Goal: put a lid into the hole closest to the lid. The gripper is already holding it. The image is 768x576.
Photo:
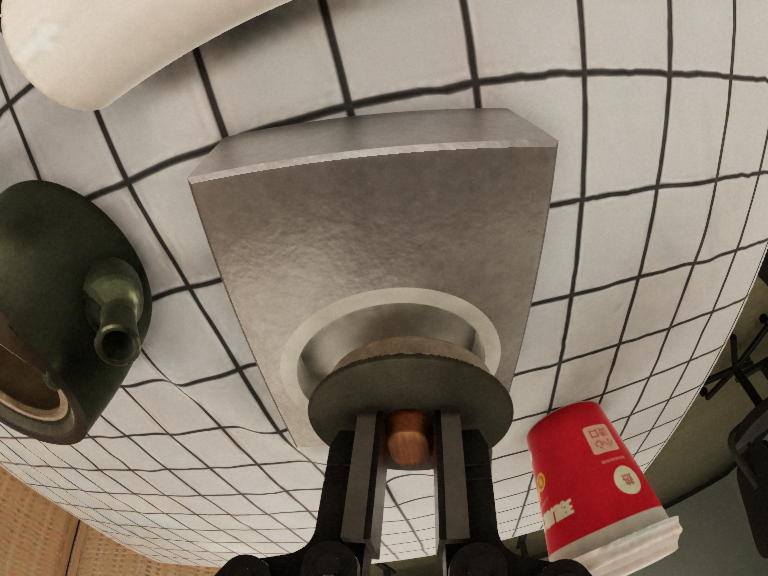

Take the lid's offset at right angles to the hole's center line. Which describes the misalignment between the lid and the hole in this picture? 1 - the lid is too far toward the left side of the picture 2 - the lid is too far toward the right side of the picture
2
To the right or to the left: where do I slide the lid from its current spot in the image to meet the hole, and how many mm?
To the left, 4.9 mm
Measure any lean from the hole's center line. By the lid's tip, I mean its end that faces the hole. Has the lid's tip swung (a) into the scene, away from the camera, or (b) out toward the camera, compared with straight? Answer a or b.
a
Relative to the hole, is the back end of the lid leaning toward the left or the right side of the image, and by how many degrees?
Toward the left side, 8.6 degrees
